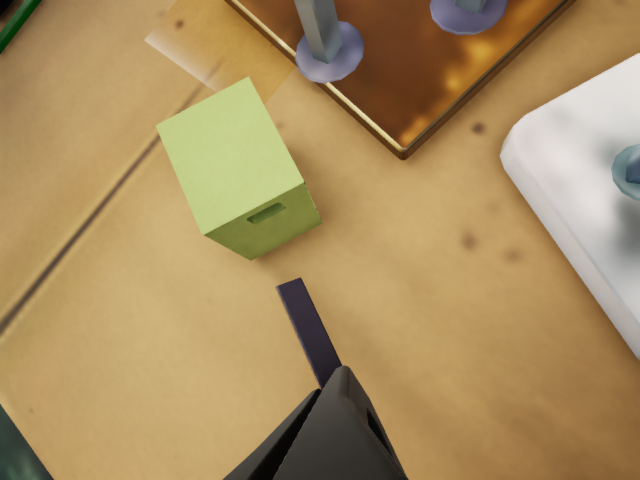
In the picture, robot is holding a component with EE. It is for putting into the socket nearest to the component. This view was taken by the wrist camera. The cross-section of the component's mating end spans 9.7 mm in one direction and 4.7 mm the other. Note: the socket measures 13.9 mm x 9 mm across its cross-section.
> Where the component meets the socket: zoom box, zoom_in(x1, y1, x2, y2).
zoom_in(80, 140, 360, 420)
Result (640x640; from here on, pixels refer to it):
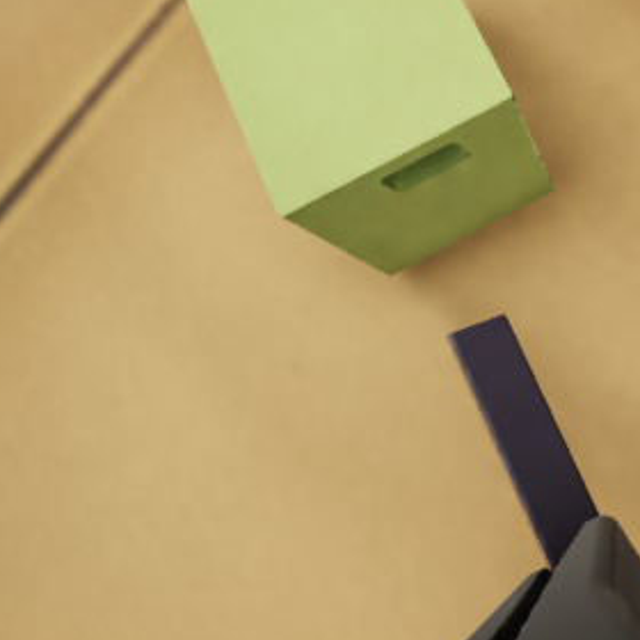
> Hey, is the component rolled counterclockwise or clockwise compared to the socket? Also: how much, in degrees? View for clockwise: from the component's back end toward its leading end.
Clockwise, 26 degrees
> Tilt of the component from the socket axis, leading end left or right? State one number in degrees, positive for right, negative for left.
+1
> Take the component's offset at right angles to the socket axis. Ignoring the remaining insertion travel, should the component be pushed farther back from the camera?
Yes.
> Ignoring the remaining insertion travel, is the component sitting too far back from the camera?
No.
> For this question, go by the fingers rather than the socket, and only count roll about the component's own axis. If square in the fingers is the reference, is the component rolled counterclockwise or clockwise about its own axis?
Clockwise
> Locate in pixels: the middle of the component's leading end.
[474, 323]
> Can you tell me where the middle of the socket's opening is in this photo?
[426, 168]
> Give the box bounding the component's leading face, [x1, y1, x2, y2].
[446, 310, 503, 337]
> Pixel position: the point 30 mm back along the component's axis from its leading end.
[564, 522]
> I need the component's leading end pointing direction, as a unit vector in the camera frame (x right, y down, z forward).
[-0.43, -0.86, 0.28]
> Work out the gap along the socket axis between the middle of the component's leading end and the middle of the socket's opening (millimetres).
26 mm
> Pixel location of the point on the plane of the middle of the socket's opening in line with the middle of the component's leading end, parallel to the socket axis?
[402, 171]
